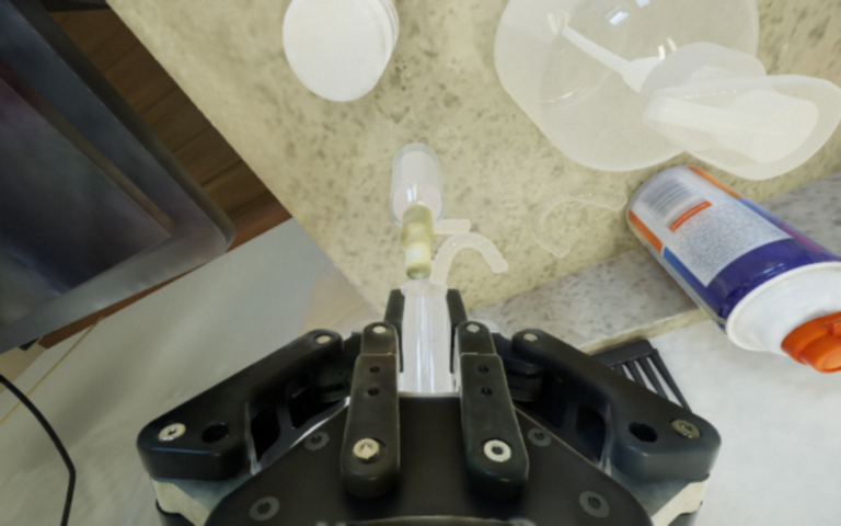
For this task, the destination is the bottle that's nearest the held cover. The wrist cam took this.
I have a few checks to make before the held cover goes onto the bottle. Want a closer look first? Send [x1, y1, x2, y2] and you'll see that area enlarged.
[340, 250, 490, 400]
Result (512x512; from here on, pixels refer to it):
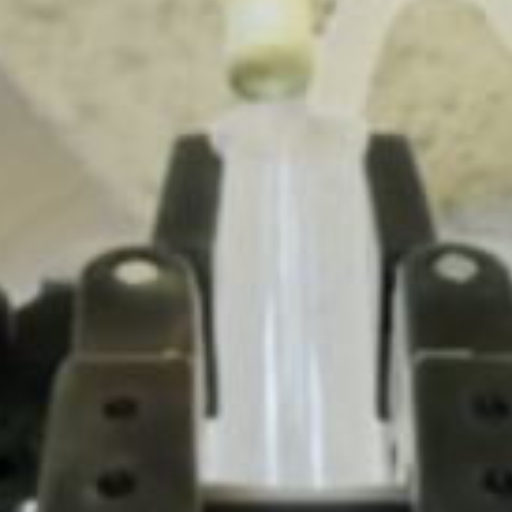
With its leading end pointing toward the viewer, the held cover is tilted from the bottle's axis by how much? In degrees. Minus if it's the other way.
25
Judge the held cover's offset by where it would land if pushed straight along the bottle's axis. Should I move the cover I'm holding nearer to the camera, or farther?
I should move it nearer.
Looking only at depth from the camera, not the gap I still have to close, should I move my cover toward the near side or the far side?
Toward the near side.
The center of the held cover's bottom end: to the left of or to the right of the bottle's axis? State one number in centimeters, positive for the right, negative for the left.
0.23
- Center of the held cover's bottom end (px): [288, 131]
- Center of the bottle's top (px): [270, 76]
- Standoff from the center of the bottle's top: 0.51 cm
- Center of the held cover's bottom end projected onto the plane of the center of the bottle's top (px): [287, 106]
